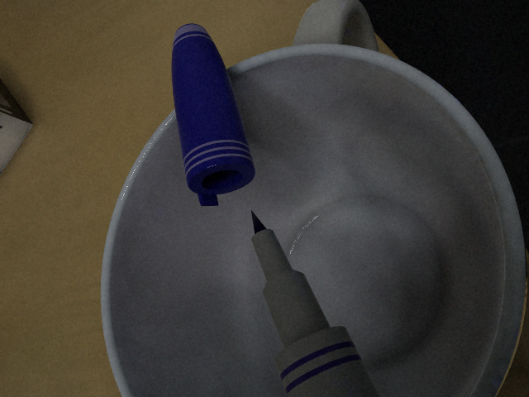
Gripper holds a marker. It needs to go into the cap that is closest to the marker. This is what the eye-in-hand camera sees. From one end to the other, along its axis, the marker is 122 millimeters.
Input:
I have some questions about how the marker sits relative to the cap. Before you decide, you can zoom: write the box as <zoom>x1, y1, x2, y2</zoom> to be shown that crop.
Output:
<zoom>110, 90, 350, 330</zoom>
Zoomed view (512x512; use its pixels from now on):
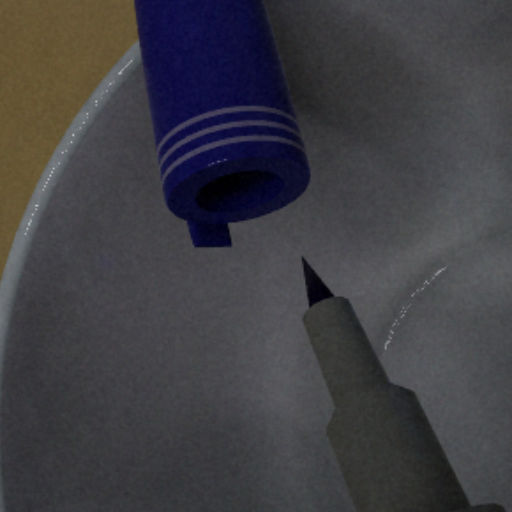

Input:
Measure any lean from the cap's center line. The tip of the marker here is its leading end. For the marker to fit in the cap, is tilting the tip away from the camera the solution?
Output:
No

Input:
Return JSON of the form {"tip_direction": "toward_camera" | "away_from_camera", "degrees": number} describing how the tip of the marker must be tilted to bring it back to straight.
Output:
{"tip_direction": "toward_camera", "degrees": 11.7}

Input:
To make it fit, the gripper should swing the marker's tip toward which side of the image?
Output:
Right

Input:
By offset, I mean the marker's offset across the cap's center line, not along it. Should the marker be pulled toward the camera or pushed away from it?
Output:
pushed

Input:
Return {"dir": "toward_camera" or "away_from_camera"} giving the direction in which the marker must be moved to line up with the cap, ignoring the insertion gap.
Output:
{"dir": "away_from_camera"}
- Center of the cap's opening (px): [239, 192]
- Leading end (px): [301, 255]
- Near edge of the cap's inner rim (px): [234, 172]
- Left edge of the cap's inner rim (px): [195, 202]
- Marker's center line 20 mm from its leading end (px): [368, 406]
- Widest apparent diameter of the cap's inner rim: 90 px
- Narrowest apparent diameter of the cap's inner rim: 39 px
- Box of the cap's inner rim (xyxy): [195, 170, 283, 212]
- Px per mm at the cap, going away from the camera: 3.5
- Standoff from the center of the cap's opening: 11.3 mm
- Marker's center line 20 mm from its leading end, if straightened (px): [342, 426]
